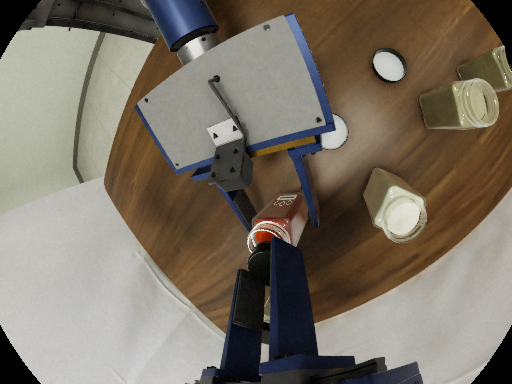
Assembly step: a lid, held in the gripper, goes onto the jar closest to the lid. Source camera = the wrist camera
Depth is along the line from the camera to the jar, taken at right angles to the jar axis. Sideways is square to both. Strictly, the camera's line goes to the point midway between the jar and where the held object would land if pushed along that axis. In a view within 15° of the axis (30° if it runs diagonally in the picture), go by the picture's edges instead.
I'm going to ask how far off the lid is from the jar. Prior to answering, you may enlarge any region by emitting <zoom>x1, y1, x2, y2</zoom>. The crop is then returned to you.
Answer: <zoom>230, 210, 330, 310</zoom>
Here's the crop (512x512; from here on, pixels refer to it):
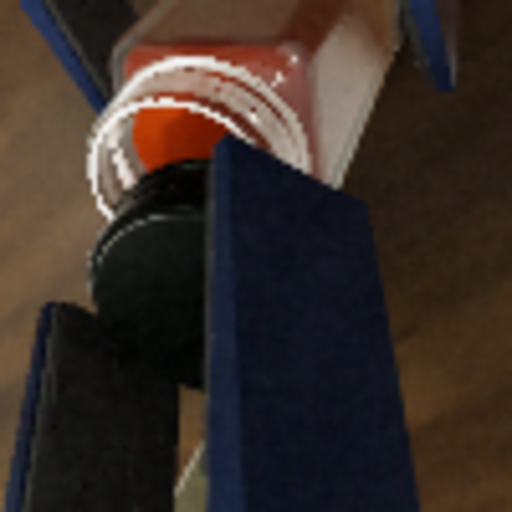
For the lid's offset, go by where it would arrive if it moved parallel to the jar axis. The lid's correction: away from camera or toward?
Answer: Toward the camera.
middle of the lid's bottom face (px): [227, 261]
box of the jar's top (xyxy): [87, 95, 281, 273]
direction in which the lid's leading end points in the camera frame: [0.35, -0.31, 0.88]
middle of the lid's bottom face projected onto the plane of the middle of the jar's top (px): [242, 234]
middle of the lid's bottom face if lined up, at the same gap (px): [164, 213]
